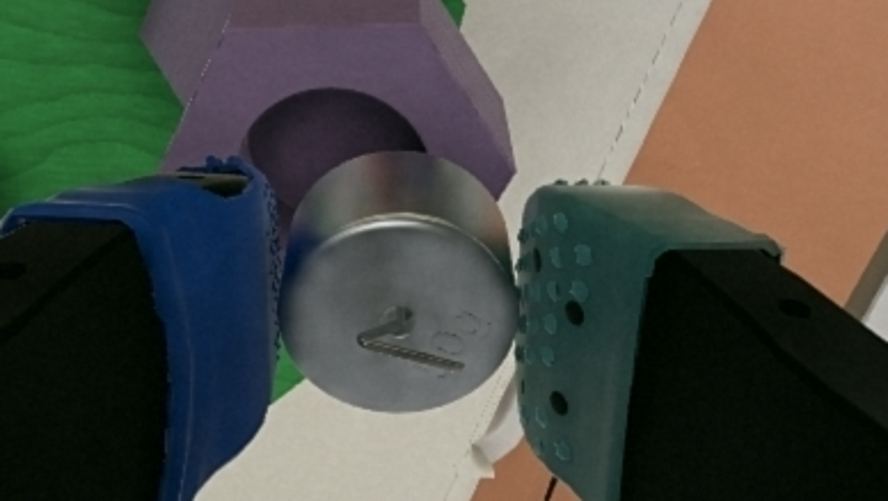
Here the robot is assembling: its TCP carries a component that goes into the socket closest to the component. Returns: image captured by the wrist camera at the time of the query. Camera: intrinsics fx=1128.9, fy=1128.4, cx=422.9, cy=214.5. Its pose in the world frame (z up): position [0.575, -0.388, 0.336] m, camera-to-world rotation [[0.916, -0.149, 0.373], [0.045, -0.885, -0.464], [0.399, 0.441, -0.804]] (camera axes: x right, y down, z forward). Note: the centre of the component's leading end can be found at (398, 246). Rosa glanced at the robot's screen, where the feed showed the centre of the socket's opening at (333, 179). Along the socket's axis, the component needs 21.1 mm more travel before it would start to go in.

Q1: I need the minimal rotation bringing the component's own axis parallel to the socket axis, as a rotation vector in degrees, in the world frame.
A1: [-1, -1, -1]
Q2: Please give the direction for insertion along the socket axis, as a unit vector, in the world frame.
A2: [0.39, 0.00, -0.92]
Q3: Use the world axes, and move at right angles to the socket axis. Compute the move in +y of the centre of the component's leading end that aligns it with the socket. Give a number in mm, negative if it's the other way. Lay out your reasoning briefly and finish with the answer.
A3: Move right ≈ -8.4 mm, along [0.92, -0.05, 0.39]
Move away from the camera ≈ 2.7 mm, along [-0.05, -1.00, -0.02]
y: -8.4 × -0.05 + 2.7 × -1.0 = -2.3 mm
So: -2.3
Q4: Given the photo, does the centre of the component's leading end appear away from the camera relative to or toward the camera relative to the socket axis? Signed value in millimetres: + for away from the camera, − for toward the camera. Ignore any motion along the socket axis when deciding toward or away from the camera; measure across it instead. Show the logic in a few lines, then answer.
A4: Leading end at (398, 246), socket at (333, 179)
Gap along the axis ≈ 21.1 mm
Pushed straight in, it lands at (400, 166)
Its miss has a component of 18.8 px toward the camera
Scale that way ≈ 6.99 px/mm
Offset = 18.8 / 6.99 = 2.7 mm
So: -2.7
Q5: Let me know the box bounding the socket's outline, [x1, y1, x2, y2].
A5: [235, 87, 431, 264]
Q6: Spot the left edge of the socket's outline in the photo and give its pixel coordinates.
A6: (235, 171)
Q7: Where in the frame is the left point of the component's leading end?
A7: (288, 238)
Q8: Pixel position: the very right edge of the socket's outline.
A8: (431, 187)
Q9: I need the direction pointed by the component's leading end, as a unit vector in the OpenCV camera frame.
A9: [-0.02, -0.49, 0.87]
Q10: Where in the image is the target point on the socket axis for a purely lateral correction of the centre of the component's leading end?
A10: (322, 261)
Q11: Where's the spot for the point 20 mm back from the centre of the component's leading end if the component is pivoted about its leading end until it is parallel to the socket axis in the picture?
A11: (396, 347)
